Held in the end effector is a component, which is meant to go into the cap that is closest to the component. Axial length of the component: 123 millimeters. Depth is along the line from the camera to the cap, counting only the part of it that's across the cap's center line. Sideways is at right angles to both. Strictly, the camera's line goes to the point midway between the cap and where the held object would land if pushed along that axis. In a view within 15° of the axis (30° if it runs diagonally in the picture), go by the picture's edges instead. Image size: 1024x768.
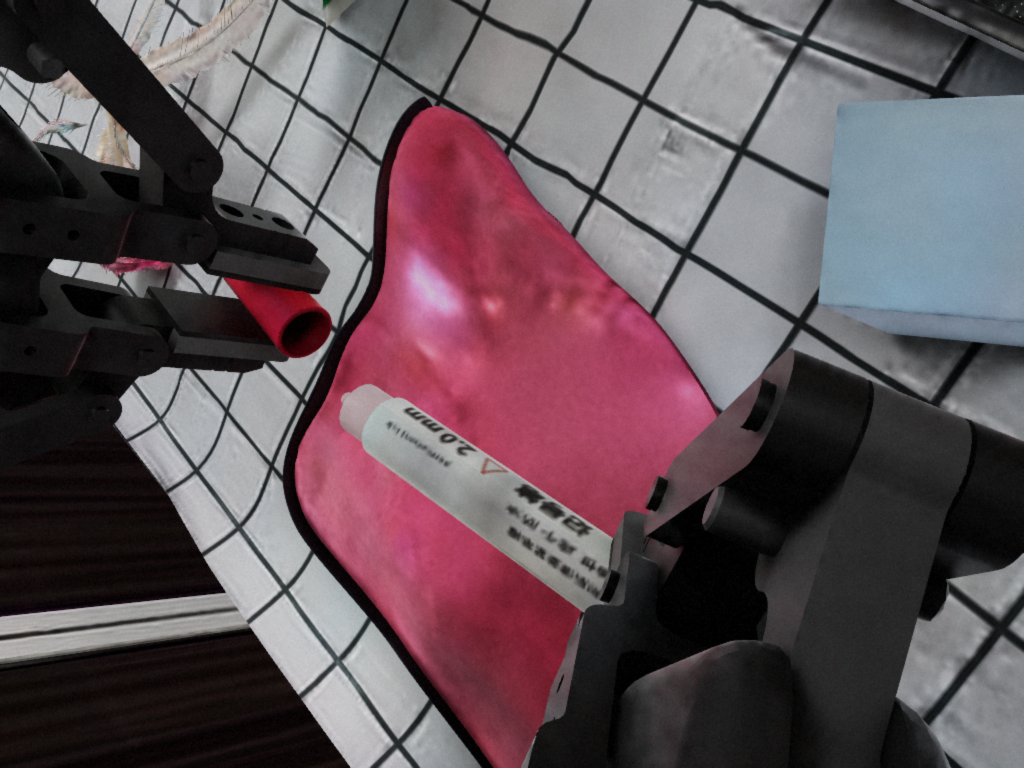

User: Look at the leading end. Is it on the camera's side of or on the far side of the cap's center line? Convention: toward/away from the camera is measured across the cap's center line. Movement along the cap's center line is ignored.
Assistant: Camera's side
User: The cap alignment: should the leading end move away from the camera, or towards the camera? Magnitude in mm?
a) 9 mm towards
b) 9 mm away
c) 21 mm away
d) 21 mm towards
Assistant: b
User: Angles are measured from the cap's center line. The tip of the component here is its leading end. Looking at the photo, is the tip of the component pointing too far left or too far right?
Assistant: It's pointing too far left.
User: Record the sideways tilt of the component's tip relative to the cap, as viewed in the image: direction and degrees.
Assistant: Left, 10°
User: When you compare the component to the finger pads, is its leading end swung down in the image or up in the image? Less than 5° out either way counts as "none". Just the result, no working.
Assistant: none
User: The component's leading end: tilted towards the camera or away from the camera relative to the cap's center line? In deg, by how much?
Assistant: Away, 1°
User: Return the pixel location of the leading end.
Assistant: (344, 396)
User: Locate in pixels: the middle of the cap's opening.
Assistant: (305, 333)
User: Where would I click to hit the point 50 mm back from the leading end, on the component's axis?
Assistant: (493, 501)
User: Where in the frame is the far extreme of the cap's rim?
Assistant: (317, 347)
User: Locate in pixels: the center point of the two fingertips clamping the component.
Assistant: (648, 608)
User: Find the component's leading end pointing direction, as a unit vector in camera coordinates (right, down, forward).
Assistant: [-0.72, -0.44, 0.53]
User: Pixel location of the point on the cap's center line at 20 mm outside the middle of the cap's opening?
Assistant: (343, 376)
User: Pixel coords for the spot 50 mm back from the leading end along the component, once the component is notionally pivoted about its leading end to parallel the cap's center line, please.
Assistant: (464, 533)
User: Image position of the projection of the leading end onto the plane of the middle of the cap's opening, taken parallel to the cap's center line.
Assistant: (280, 323)
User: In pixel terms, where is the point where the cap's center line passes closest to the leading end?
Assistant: (369, 404)
